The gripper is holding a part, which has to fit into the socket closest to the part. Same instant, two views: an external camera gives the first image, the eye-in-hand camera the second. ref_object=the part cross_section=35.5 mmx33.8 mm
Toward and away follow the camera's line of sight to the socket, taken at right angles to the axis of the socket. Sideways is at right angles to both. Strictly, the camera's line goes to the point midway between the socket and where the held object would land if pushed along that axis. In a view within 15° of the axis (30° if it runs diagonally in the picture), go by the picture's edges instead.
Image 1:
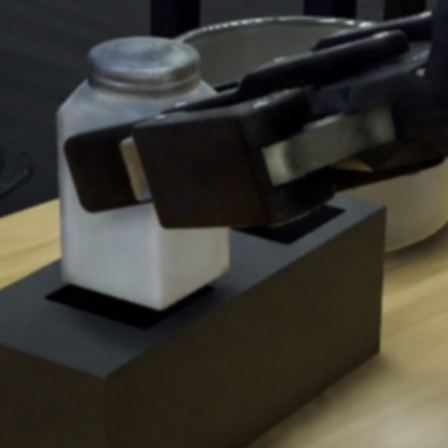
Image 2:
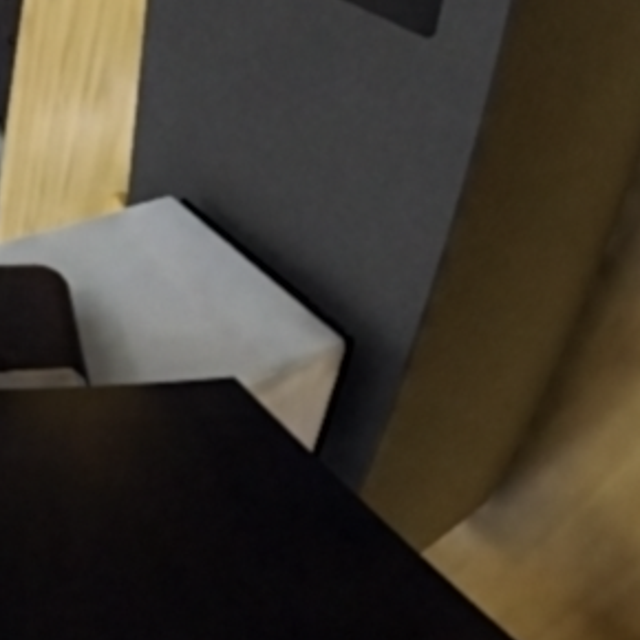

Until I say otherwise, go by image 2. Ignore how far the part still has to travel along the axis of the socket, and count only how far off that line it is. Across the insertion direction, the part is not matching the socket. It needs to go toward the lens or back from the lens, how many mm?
Back from the lens, 5 mm.
